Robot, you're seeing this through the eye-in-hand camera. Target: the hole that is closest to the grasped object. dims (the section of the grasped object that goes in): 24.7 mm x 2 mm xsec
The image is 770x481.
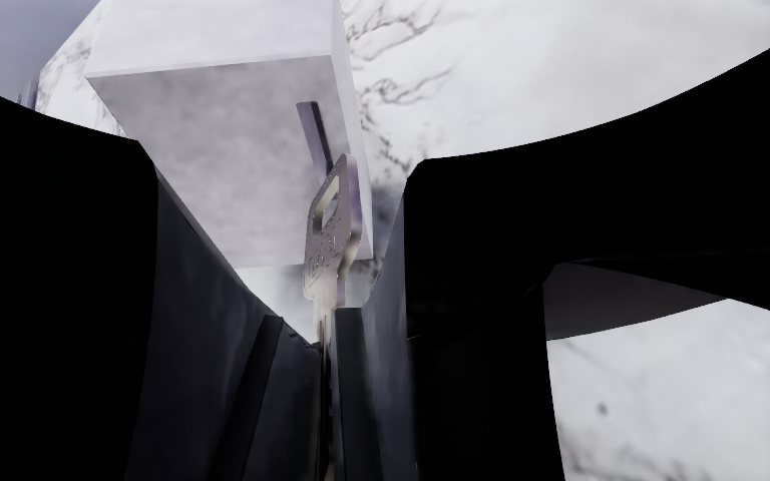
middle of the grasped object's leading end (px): (330, 180)
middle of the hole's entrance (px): (321, 156)
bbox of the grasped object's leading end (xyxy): [308, 146, 356, 208]
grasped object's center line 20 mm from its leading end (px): (328, 280)
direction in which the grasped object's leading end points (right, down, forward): [-0.04, -0.89, 0.45]
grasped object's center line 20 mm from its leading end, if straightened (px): (327, 274)
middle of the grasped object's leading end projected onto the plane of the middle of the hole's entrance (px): (330, 169)
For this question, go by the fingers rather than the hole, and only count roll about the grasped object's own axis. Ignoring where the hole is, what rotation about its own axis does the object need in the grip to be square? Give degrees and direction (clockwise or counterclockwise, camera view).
20° counterclockwise
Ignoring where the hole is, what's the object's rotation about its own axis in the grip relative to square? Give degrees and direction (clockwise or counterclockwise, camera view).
20° clockwise
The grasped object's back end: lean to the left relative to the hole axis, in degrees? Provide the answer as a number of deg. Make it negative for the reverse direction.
-1
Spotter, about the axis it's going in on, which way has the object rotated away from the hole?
Clockwise
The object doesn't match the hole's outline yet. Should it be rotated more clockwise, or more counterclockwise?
It should be rotated more counterclockwise.
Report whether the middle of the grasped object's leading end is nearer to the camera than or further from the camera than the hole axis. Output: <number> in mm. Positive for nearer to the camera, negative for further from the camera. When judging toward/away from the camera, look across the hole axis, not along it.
-3.5
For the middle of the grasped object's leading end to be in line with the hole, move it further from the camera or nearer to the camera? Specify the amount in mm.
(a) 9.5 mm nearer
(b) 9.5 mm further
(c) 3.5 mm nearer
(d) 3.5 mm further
c
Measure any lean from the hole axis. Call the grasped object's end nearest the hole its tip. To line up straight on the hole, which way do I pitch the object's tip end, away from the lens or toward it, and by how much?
Away from the lens, 6°
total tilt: 6°
